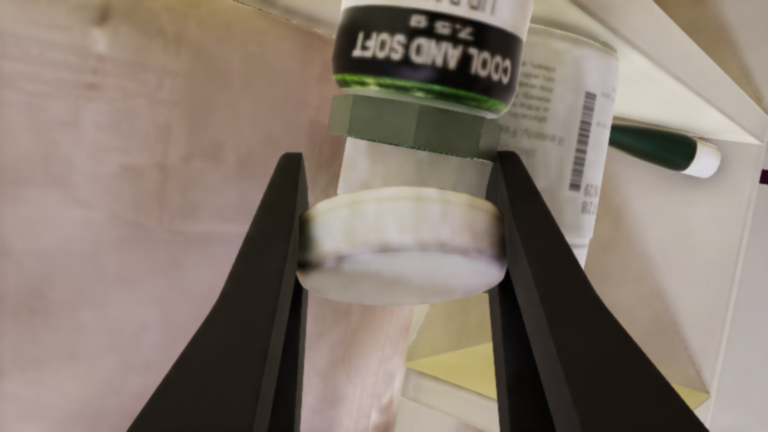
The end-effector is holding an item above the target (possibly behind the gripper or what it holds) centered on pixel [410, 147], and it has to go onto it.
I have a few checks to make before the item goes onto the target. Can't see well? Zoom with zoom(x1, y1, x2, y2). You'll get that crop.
zoom(280, 10, 590, 320)
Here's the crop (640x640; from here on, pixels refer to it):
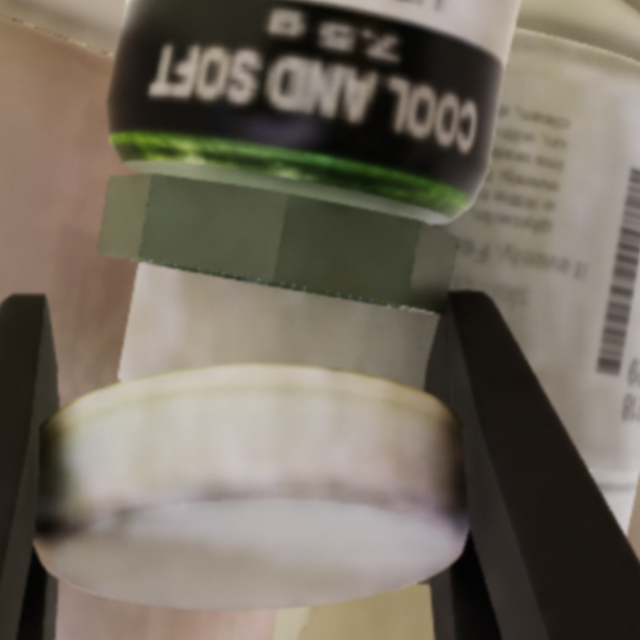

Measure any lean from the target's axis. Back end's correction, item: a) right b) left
b

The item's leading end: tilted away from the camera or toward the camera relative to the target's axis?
Away

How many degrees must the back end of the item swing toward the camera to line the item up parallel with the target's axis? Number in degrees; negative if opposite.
-26

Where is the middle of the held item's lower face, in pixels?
(247, 445)

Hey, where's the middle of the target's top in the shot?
(270, 284)

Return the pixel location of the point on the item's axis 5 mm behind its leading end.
(249, 507)

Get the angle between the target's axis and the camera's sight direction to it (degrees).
89

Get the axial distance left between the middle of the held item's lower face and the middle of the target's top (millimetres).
12.4

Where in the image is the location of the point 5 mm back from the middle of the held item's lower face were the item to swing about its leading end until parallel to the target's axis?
(236, 509)

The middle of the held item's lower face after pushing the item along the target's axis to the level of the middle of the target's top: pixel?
(276, 284)
